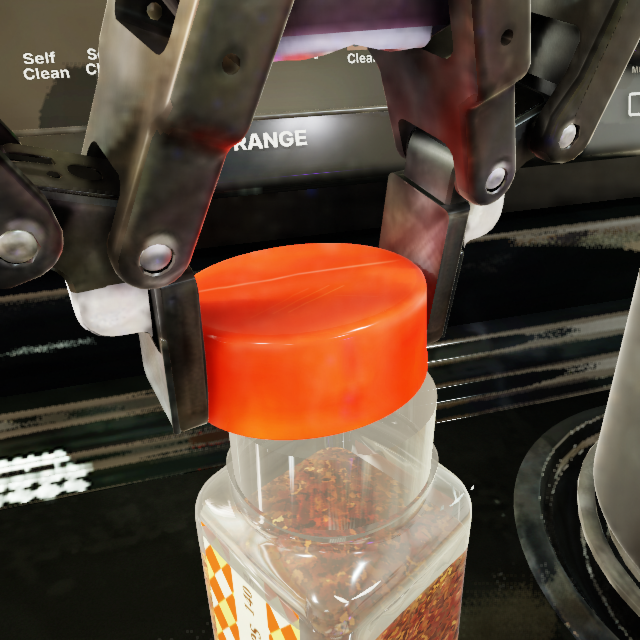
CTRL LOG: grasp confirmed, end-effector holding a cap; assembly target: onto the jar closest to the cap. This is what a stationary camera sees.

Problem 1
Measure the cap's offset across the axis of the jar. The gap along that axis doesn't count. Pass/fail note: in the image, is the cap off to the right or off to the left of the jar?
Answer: Off to the left
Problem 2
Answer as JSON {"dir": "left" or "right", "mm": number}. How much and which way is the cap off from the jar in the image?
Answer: {"dir": "left", "mm": 5.6}
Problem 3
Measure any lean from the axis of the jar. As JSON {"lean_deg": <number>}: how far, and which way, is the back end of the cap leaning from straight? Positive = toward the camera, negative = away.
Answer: {"lean_deg": -2.4}
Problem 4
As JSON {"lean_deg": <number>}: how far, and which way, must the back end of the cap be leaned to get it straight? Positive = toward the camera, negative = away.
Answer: {"lean_deg": 2.4}
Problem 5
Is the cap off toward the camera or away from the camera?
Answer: toward the camera
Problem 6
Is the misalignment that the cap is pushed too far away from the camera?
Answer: No
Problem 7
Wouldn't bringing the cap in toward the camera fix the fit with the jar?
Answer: No
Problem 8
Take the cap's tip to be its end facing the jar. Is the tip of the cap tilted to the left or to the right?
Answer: The tip is tilted to the right.
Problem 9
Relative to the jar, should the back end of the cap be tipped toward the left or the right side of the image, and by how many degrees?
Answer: Toward the right side, 3.2 degrees
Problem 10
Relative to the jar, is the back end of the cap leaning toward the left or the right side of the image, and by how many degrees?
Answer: Toward the left side, 3.2 degrees
